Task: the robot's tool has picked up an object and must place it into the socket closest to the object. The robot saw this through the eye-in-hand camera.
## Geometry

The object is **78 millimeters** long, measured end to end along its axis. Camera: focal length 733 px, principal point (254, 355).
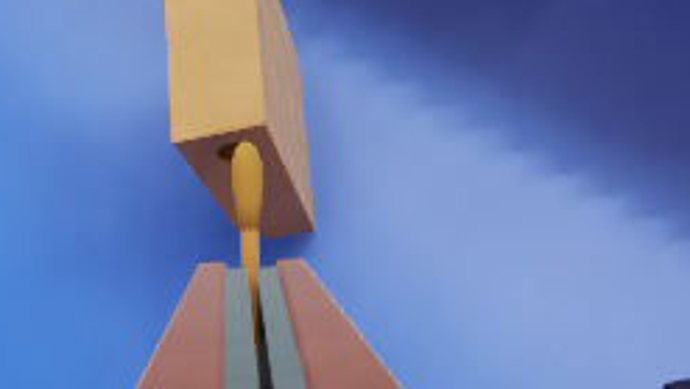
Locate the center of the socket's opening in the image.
(235, 152)
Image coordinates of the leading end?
(245, 142)
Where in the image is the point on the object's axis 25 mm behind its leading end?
(252, 306)
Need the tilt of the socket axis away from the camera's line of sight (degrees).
61°
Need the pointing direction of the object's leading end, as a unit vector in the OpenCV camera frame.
[-0.04, -1.00, -0.04]
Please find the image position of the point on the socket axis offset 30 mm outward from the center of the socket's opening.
(248, 327)
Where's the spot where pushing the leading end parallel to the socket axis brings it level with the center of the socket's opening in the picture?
(244, 123)
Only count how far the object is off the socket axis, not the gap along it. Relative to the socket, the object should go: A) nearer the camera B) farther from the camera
B
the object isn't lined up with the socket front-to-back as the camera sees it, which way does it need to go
back, away from the camera
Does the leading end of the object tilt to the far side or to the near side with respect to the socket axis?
Near side
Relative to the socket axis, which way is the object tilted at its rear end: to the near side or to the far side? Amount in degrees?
Far side, 15°
